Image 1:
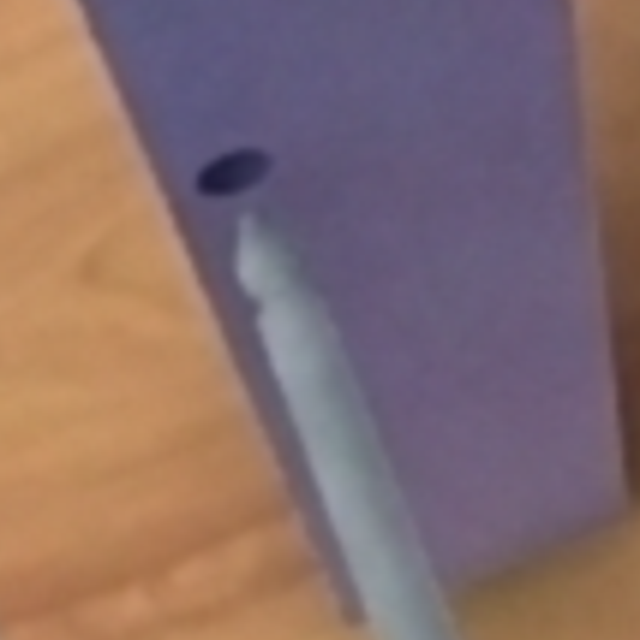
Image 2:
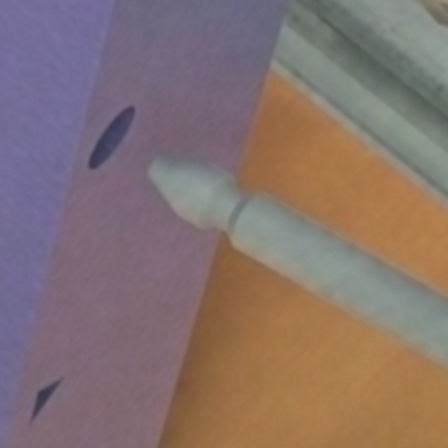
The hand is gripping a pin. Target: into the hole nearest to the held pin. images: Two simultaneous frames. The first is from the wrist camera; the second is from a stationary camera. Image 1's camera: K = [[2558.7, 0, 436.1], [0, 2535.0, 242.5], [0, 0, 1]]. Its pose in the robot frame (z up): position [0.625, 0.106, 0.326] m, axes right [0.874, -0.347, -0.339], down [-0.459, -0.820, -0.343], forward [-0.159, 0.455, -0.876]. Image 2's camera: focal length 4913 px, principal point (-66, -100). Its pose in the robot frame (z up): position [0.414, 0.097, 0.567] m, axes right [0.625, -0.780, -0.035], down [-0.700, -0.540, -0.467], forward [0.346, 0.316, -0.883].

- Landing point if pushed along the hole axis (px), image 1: (236, 173)
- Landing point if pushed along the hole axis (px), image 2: (112, 137)
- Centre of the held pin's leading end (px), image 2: (152, 165)
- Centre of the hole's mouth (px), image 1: (234, 173)
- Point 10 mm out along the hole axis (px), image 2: (193, 194)
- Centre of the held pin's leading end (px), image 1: (253, 216)
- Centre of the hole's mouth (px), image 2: (111, 137)
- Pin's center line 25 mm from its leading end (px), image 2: (364, 285)
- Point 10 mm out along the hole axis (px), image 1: (269, 263)
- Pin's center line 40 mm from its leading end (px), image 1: (392, 575)

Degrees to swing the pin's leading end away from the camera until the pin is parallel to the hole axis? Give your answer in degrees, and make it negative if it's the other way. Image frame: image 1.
-9

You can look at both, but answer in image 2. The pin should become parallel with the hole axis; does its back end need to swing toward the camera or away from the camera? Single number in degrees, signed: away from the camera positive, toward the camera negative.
8

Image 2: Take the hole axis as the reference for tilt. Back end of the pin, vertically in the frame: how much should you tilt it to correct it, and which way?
5°, down
